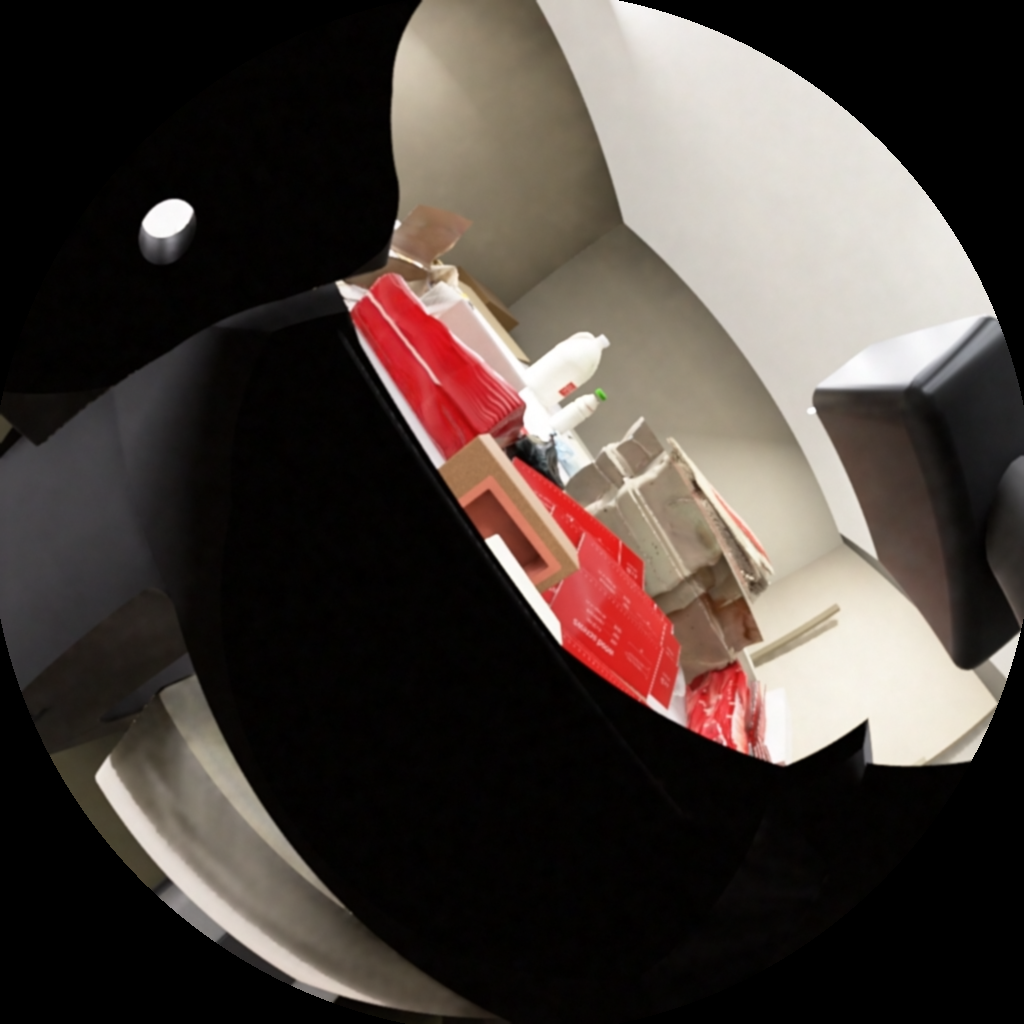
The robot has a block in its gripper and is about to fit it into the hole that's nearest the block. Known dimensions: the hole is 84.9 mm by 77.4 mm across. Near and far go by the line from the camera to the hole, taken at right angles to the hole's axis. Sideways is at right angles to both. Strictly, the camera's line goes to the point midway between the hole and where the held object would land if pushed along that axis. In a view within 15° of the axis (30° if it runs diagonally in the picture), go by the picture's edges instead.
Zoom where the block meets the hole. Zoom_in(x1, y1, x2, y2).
zoom_in(350, 420, 620, 690)
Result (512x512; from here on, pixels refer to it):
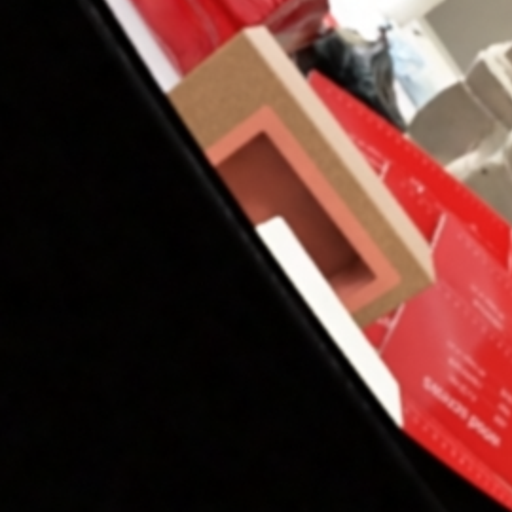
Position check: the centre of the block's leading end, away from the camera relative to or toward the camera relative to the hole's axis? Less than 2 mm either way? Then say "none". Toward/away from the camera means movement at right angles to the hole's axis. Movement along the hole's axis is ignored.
Away
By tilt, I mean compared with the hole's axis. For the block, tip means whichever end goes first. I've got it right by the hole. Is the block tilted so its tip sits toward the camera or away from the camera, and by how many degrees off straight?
Tip away from the camera, 13°
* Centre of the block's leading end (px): [246, 364]
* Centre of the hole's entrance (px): [241, 261]
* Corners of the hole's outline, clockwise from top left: [114, 243], [263, 128], [378, 277], [224, 375]
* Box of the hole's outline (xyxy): [114, 128, 378, 375]
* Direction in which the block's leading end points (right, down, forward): [0.09, 0.00, 1.00]
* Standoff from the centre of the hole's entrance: 45.8 mm
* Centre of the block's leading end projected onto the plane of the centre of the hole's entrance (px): [267, 312]
